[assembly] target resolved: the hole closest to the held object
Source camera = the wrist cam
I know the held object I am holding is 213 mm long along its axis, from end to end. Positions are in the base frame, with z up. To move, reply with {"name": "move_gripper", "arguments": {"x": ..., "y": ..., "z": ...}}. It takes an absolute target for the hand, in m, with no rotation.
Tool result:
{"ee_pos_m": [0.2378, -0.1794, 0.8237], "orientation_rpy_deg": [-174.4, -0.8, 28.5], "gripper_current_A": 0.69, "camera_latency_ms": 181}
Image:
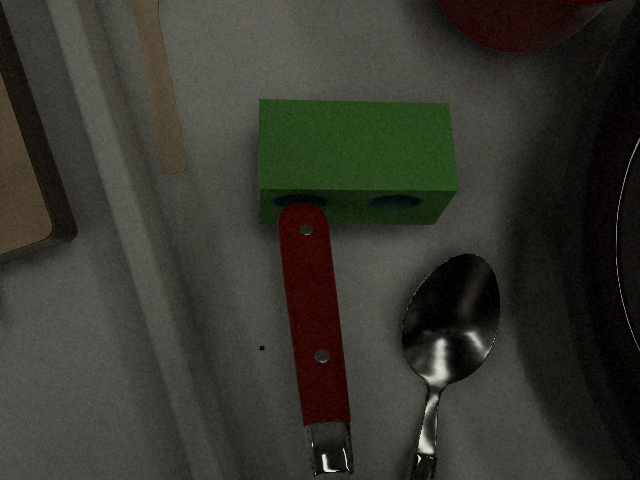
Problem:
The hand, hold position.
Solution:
{"name": "move_gripper", "arguments": {"x": 0.2378, "y": -0.1794, "z": 0.8237}}
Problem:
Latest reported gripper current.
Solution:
0.69 A
